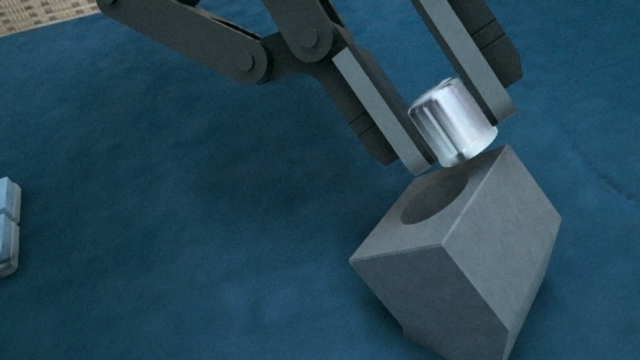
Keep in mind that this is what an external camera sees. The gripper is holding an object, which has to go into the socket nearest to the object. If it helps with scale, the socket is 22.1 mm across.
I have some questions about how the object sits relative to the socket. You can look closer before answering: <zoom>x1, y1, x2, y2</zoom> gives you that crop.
<zoom>320, 40, 640, 360</zoom>
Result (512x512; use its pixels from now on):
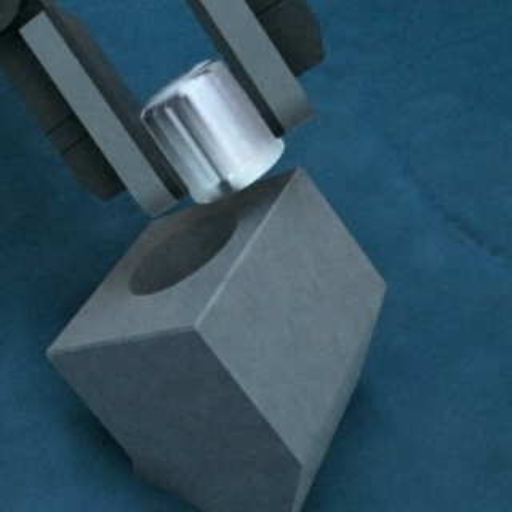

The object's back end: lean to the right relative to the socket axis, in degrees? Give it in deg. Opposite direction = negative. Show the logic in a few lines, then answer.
Leading end at (237, 171)
10 mm back along its center line: (204, 124)
If it were straight, that would be at (203, 124)
The difference has a component of 0.9 px to the right
At about 6.3 px/mm, that's 0.9 / 6.3 = 0.1 mm
Its back end leans asin(0.1 / 10) = 1° that way, so its leading end points to the left
=> 1

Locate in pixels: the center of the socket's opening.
(181, 252)

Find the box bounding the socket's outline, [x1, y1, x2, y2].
[128, 212, 238, 295]

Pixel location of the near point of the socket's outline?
(192, 274)

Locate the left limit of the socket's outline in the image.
(128, 289)

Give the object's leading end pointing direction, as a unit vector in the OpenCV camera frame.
[0.62, 0.76, 0.19]

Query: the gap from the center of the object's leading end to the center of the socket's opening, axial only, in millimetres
5.6 mm

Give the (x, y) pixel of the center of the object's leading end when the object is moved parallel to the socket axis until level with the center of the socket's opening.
(256, 196)

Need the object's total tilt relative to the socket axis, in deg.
2 degrees
